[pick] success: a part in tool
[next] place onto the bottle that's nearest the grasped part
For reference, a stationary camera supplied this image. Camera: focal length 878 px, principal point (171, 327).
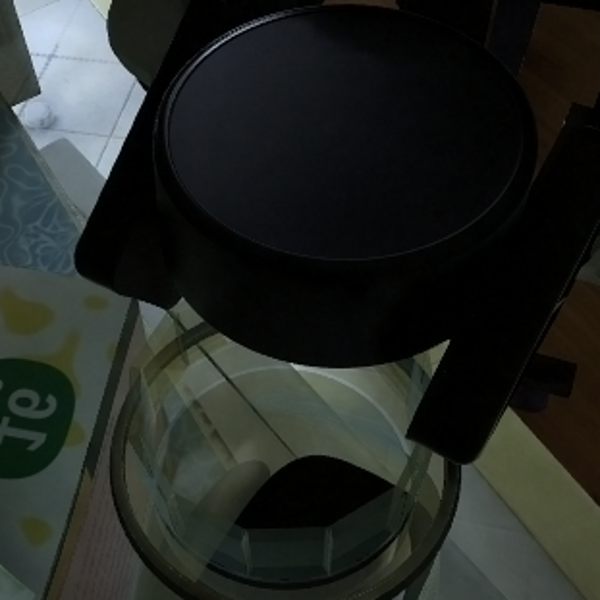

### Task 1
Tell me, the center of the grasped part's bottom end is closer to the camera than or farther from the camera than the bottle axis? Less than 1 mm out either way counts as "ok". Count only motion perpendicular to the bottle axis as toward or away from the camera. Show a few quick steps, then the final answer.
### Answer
Bottom at (331, 221), bottle at (277, 392)
Gap along the axis ≈ 4.9 mm
Pushed straight on, it lands at (330, 247)
Its miss has a component of 145.5 px farther from the camera
Scale that way ≈ 7.1 px/mm
Offset = 145.5 / 7.1 = 20.5 mm
Answer: farther

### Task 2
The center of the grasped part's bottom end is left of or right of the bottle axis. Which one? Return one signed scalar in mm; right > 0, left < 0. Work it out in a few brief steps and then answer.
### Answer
Bottom at (331, 221), bottle at (277, 392)
Gap along the axis ≈ 4.9 mm
Pushed straight on, it lands at (330, 247)
Its miss has a component of 51.2 px right
Scale that way ≈ 8.65 px/mm
Offset = 51.2 / 8.65 = 5.9 mm
Answer: +5.9

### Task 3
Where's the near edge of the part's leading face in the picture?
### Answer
(333, 370)

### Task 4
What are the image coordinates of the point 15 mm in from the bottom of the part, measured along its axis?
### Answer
(339, 128)

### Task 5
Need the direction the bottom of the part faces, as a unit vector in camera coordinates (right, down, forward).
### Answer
[0.10, 0.54, 0.83]
